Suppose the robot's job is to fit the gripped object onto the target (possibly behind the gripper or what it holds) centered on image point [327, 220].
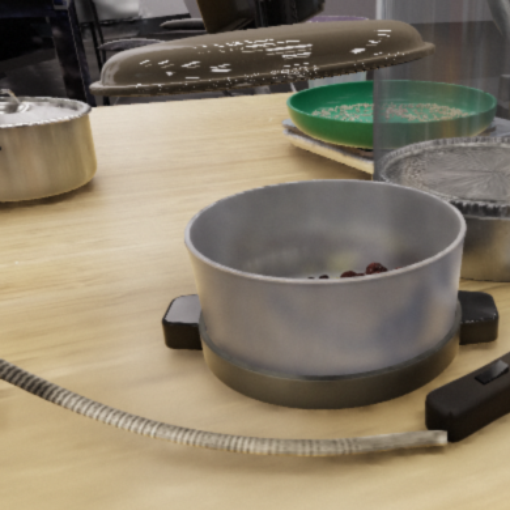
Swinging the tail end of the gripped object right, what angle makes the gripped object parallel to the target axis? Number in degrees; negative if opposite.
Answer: 5.4
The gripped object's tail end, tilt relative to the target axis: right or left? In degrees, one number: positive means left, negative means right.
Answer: 5.4
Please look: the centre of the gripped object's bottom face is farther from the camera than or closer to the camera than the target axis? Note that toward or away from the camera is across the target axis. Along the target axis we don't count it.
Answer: Closer
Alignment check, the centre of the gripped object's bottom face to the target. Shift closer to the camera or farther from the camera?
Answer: Farther
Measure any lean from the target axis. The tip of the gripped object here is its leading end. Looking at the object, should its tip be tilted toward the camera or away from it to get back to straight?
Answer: away
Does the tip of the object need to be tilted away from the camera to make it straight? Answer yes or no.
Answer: yes
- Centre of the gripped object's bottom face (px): (269, 71)
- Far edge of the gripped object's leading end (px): (274, 60)
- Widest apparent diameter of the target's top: 281 px
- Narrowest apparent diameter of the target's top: 101 px
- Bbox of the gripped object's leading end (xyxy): [92, 50, 435, 99]
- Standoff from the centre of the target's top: 68 mm
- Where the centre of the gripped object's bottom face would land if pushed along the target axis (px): (285, 244)
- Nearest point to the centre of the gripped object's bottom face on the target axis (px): (317, 60)
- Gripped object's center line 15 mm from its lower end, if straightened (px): (265, 26)
